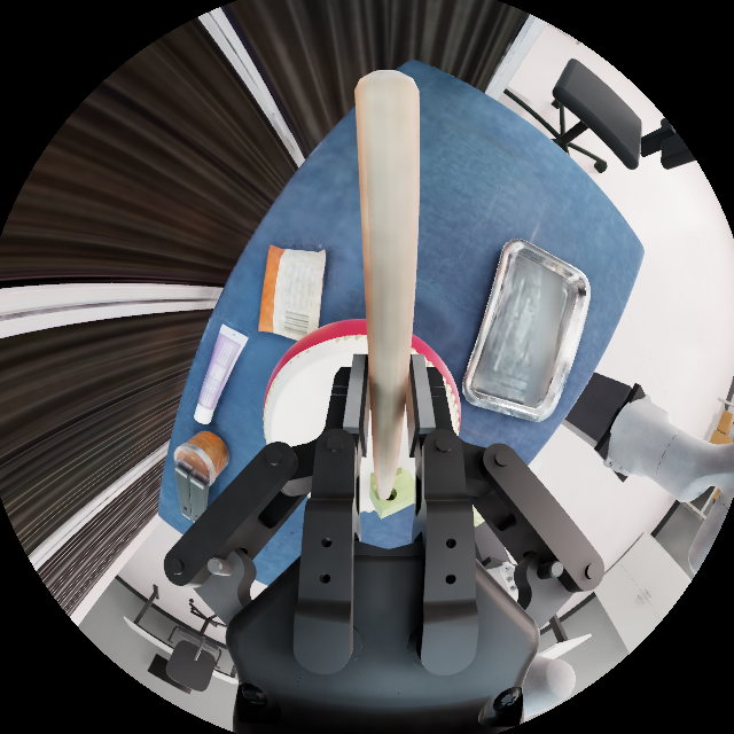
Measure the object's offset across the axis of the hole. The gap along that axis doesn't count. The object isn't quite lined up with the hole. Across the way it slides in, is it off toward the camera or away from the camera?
toward
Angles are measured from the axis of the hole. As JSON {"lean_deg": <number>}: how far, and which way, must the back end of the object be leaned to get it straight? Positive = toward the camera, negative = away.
{"lean_deg": 2}
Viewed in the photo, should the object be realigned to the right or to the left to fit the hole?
Right
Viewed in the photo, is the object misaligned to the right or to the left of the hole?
Left
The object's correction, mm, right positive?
3.7 mm
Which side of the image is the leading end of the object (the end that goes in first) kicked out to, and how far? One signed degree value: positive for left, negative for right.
-4°
